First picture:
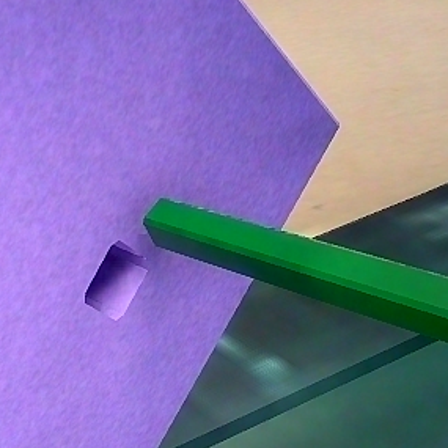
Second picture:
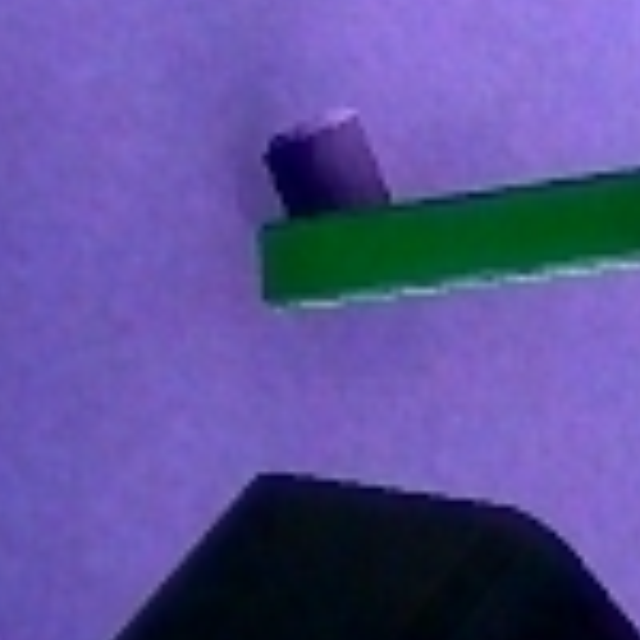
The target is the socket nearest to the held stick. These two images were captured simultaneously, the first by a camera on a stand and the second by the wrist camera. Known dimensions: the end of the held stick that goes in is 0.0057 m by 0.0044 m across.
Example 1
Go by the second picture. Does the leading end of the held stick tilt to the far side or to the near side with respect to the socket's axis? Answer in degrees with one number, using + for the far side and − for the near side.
+2
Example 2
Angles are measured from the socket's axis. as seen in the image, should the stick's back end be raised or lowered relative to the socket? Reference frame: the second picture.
it should be raised.
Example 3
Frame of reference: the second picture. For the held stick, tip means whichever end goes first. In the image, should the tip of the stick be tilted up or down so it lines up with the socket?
down
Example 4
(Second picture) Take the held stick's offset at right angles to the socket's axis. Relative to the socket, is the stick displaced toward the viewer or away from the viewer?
Toward the viewer
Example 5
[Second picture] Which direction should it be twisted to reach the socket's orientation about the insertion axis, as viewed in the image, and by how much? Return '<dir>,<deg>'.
counterclockwise,19
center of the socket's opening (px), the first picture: (117, 281)
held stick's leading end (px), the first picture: (159, 221)
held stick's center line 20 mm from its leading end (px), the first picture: (296, 263)
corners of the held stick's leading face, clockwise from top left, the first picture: (161, 194), (177, 223), (156, 248), (139, 220)
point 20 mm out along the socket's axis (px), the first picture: (249, 343)
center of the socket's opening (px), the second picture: (334, 192)
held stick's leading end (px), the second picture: (285, 264)
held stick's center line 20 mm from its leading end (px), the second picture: (490, 236)
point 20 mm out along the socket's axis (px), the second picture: (528, 118)
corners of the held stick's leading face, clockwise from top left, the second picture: (257, 222), (310, 220), (312, 306), (259, 309)
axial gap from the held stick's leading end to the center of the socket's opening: 3.0 mm
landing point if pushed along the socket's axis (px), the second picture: (257, 275)
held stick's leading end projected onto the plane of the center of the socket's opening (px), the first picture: (140, 214)
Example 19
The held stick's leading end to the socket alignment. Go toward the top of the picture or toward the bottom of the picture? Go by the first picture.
down
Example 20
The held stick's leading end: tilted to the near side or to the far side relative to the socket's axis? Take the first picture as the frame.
far side
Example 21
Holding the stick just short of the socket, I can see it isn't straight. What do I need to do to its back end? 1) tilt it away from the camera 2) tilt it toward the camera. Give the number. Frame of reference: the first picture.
1
